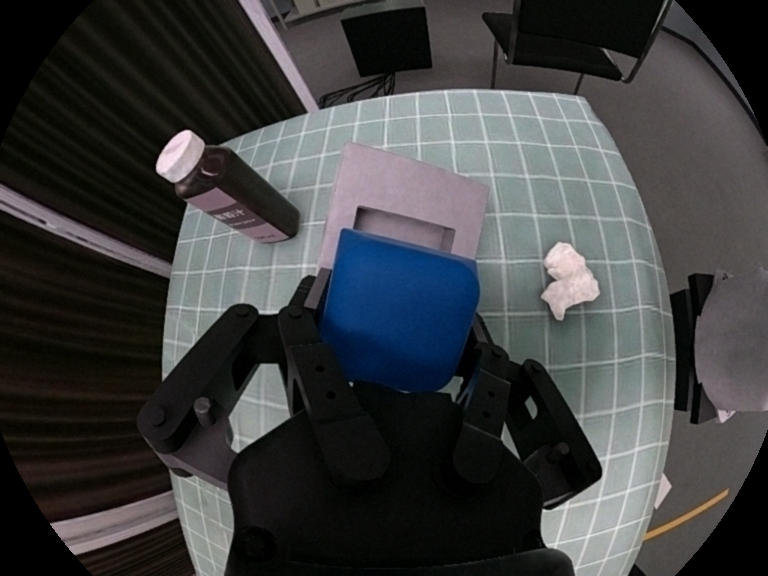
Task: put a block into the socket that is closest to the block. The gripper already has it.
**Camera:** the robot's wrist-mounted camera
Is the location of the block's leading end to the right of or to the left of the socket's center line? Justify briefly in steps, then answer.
Leading end at (388, 294), socket at (398, 269)
Gap along the axis ≈ 18.7 mm
Pushed straight in, it lands at (380, 287)
Its miss has a component of 18.4 px left
Scale that way ≈ 1.5 px/mm
Offset = 18.4 / 1.5 = 12.3 mm
So: Left
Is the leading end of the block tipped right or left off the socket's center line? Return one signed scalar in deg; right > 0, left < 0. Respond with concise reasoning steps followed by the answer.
Leading end at (388, 294)
50 mm back along its center line: (399, 322)
If it were straight, that would be at (423, 324)
The difference has a component of 23.2 px left
At about 2.3 px/mm, that's 23.2 / 2.3 = 10.1 mm
Its back end leans asin(10.1 / 50) = 12° that way, so its leading end points right
So: 12
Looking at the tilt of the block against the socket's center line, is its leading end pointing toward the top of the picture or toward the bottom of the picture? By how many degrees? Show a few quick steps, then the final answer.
Leading end at (388, 294)
50 mm back along its center line: (399, 322)
If it were straight, that would be at (423, 324)
The difference has a component of 3.6 px toward the top of the picture
At about 2.28 px/mm, that's 3.6 / 2.28 = 1.6 mm
Its back end leans asin(1.6 / 50) = 2° that way, so its leading end points toward the bottom of the picture
So: Down, 2 degrees
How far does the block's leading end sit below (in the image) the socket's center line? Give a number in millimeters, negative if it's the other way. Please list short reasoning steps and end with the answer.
Leading end at (388, 294), socket at (398, 269)
Gap along the axis ≈ 18.7 mm
Pushed straight in, it lands at (380, 287)
Its miss has a component of 16.7 px toward the bottom of the picture
Scale that way ≈ 1.54 px/mm
Offset = 16.7 / 1.54 = 10.8 mm
So: 10.8
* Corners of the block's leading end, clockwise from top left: (346, 227), (454, 254), (426, 353), (324, 334)
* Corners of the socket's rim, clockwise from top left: (357, 204), (456, 229), (433, 325), (336, 313)
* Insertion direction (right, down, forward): [-0.27, -0.23, 0.94]
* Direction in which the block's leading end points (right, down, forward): [-0.07, -0.20, 0.98]
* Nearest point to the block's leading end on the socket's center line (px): (409, 275)
